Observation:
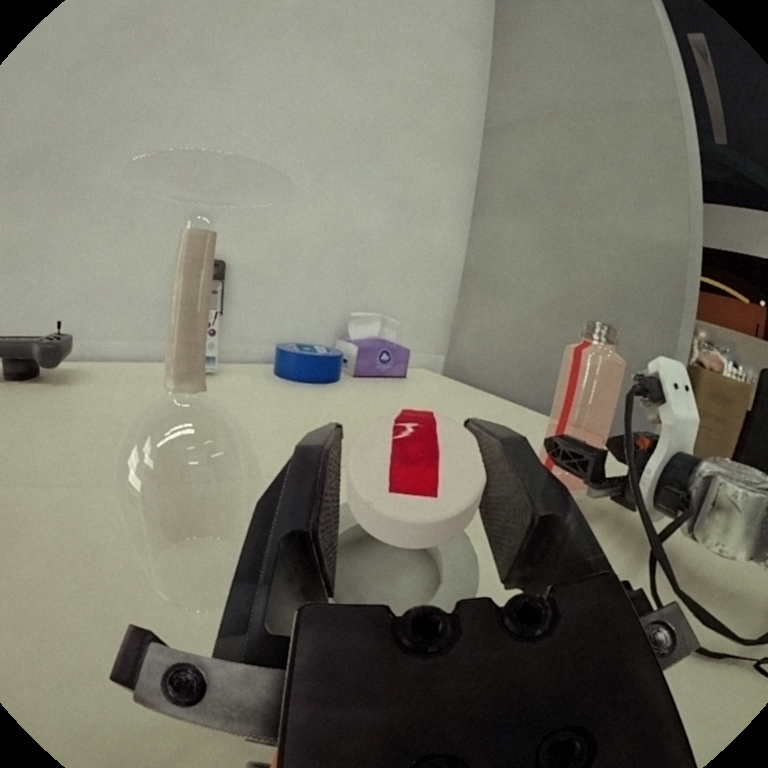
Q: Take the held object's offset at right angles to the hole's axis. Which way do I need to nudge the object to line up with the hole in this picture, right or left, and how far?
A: Left, 10.3 mm

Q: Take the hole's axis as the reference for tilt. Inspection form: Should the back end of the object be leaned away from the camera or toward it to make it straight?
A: The back end should be leaned 9° away from the camera.

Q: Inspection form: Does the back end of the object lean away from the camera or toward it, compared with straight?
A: The back end leans 9° toward the camera.

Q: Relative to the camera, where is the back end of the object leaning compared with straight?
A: Toward the camera

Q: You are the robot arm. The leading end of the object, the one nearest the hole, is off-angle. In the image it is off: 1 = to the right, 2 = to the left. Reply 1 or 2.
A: 2

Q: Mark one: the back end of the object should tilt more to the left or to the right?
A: left

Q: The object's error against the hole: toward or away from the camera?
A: Away

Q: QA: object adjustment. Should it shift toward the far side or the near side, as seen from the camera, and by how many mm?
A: Near side, 11.4 mm

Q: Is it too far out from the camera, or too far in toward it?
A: Too far out from the camera, 11.4 mm.
